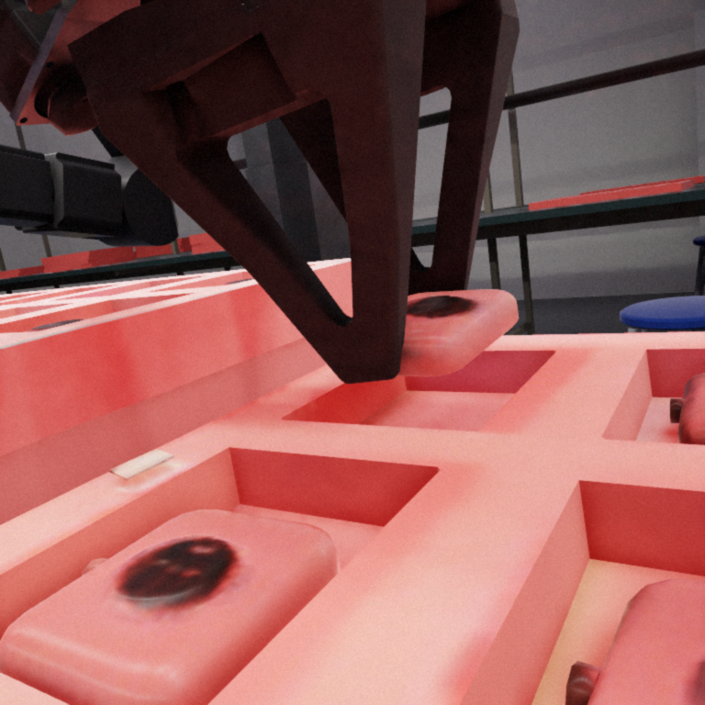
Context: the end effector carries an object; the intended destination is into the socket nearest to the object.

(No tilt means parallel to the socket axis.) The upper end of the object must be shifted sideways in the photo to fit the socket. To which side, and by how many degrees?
Right, 3°

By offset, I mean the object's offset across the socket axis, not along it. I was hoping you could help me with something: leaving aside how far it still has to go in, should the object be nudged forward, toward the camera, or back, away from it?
forward

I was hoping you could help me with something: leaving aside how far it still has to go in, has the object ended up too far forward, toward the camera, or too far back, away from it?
back

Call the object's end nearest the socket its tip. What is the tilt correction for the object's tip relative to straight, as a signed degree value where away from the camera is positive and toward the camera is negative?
-5°

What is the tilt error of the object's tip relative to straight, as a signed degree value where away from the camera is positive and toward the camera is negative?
+5°

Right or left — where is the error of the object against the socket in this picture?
Right
